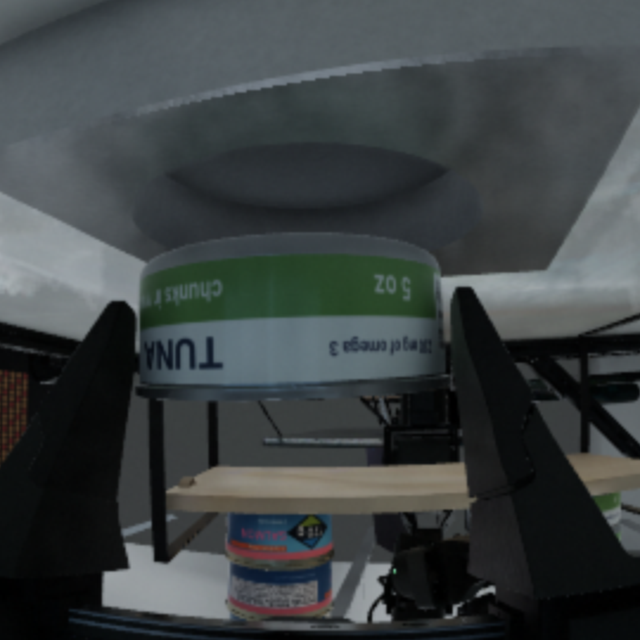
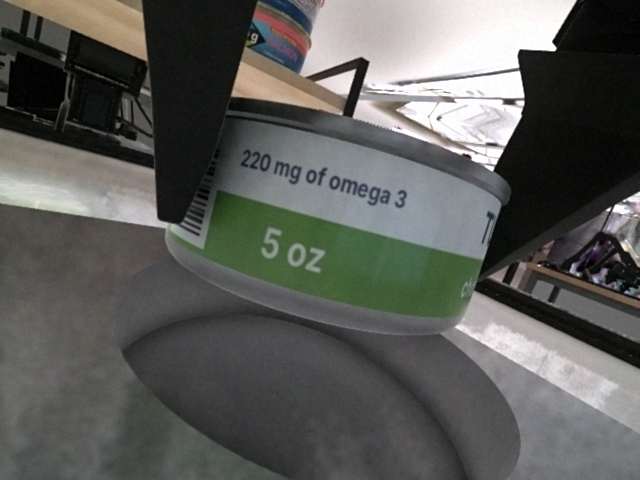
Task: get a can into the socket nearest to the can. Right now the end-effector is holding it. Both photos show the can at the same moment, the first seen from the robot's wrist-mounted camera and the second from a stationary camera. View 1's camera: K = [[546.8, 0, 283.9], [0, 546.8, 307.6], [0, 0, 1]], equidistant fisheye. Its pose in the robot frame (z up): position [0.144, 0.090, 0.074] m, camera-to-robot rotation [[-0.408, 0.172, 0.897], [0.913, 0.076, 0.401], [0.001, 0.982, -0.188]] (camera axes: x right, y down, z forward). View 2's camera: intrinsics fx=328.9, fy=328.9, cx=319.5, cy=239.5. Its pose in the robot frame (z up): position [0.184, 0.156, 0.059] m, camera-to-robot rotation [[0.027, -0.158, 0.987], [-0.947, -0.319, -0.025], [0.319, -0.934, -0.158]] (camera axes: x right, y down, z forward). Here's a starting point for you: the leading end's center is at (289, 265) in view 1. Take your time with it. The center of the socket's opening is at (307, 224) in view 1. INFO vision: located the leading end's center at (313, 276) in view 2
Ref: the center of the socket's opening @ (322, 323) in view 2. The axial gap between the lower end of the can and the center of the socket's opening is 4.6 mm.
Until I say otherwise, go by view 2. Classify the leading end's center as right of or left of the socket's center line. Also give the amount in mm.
left, 6.2 mm
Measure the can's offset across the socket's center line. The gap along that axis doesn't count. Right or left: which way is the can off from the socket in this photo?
It's off to the left.
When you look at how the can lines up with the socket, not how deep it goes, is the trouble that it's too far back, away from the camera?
Yes
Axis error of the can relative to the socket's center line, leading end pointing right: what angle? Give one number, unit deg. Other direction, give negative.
4
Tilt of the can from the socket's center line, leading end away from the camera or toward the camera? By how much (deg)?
toward, 3 deg
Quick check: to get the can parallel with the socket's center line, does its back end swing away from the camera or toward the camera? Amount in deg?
toward, 3 deg
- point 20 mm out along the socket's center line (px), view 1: (308, 304)
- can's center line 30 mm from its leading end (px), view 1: (292, 372)
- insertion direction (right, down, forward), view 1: [0.00, -0.98, 0.19]
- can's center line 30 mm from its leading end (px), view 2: (340, 177)
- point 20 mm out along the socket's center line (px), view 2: (350, 244)
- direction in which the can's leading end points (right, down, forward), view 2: [-0.26, 0.96, 0.10]
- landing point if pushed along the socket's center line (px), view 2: (308, 290)
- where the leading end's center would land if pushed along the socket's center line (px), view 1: (289, 249)
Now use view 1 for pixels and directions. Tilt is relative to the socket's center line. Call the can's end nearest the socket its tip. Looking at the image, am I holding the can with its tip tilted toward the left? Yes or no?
Yes
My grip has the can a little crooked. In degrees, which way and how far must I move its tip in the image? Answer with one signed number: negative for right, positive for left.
-2°
